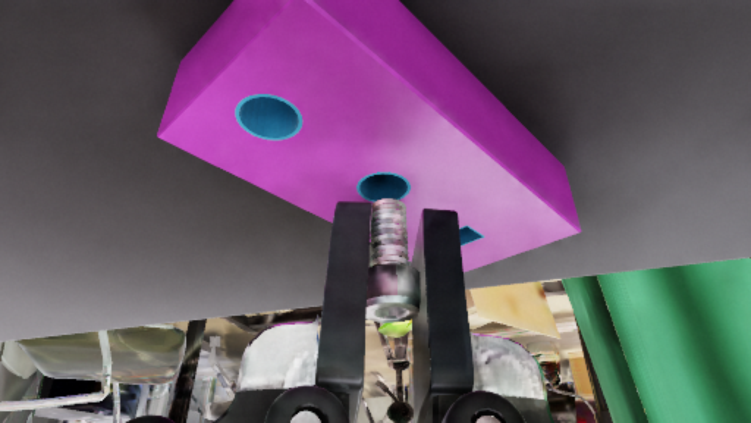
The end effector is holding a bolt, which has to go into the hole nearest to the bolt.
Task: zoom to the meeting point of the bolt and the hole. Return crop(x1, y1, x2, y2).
crop(200, 50, 520, 370)
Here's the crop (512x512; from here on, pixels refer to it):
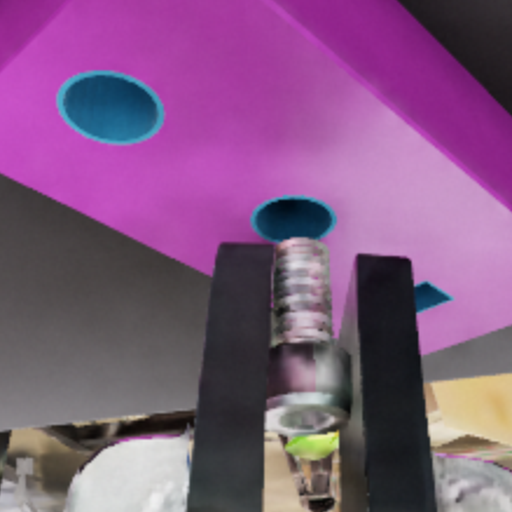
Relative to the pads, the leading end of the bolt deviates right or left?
Left
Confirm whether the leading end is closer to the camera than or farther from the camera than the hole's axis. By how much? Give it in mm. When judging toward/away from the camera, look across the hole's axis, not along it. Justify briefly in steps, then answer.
Leading end at x=300, y=254, hole at x=293, y=221
Gap along the axis ≈ 10.7 mm
Pushed straight in, it lands at x=299, y=190
Its miss has a component of 30.3 px closer to the camera
Scale that way ≈ 3.97 px/mm
Offset = 30.3 / 3.97 = 7.6 mm
Final answer: Closer, 7.6 mm
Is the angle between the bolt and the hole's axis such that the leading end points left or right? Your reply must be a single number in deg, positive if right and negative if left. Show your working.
Leading end at x=300, y=254
20 mm back along its center line: x=304, y=392
If it were straight, that would be at x=302, y=393
The difference has a component of 2.0 px right
At about 8.18 px/mm, that's 2.0 / 8.18 = 0.2 mm
Its tail end leans asin(0.2 / 20) = 1° that way, so its leading end points left
Final answer: -1
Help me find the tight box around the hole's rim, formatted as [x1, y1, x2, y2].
[255, 198, 331, 242]
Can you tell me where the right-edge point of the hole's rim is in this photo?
x=332, y=220
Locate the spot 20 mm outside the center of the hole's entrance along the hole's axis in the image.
x=294, y=340
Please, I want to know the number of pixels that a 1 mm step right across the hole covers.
6.5
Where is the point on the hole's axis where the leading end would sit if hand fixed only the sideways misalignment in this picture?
x=294, y=282
